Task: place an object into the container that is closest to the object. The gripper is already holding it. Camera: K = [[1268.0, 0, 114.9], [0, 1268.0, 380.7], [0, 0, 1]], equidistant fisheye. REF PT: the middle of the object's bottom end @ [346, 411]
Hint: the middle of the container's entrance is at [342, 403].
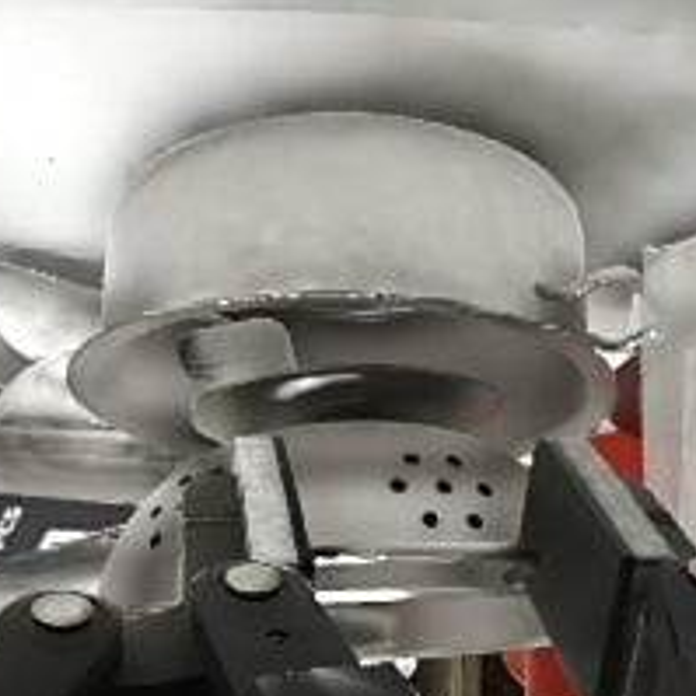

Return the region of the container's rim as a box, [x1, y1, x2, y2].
[93, 308, 590, 468]
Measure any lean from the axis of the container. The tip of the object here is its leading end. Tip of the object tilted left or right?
Left
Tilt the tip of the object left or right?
Right
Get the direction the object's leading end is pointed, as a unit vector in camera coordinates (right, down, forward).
[0.02, -0.96, 0.30]
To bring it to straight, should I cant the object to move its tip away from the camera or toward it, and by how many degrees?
Tip away from the camera, 2°
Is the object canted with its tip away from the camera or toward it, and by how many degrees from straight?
Tip toward the camera, 2°
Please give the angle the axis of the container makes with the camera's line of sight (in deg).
72
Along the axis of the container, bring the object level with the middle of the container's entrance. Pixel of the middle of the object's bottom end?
[346, 400]
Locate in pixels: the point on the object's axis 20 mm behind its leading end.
[349, 520]
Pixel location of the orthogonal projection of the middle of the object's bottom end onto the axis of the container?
[341, 413]
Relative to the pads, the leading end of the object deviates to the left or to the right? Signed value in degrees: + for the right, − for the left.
0
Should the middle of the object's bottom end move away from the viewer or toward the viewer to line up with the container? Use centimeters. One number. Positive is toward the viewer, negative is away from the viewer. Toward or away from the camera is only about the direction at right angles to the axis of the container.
-0.1
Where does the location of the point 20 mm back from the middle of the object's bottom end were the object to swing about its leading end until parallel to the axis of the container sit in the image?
[342, 520]
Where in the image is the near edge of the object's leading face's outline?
[348, 363]
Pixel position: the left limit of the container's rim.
[96, 396]
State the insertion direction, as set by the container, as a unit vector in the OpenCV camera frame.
[0.08, -0.94, 0.32]
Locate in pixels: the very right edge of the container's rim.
[588, 409]
